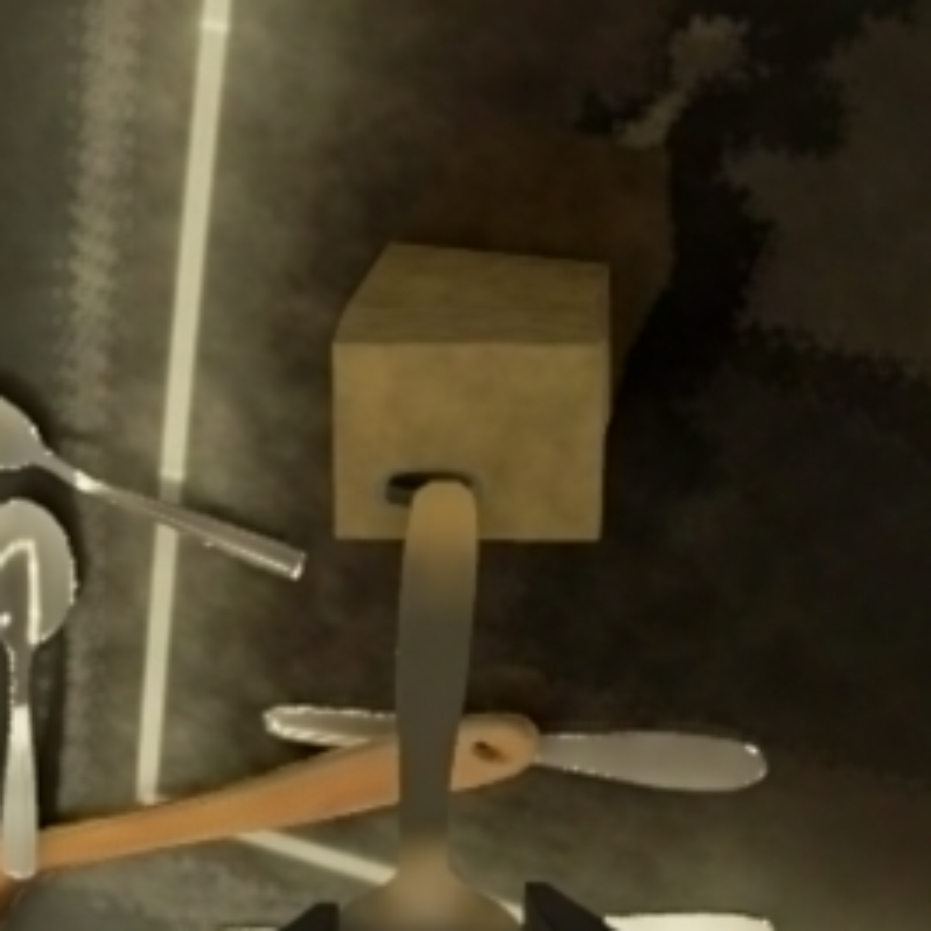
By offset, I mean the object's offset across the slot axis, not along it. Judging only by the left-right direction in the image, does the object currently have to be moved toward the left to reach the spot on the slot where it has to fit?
Yes
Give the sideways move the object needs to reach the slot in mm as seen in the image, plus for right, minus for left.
-3 mm
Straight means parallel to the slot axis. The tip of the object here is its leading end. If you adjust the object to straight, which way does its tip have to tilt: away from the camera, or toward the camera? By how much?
Away from the camera, 12.6 degrees
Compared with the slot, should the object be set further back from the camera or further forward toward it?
Further back
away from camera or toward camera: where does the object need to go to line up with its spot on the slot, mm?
away from camera, 3 mm
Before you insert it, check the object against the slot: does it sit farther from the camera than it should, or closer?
Closer
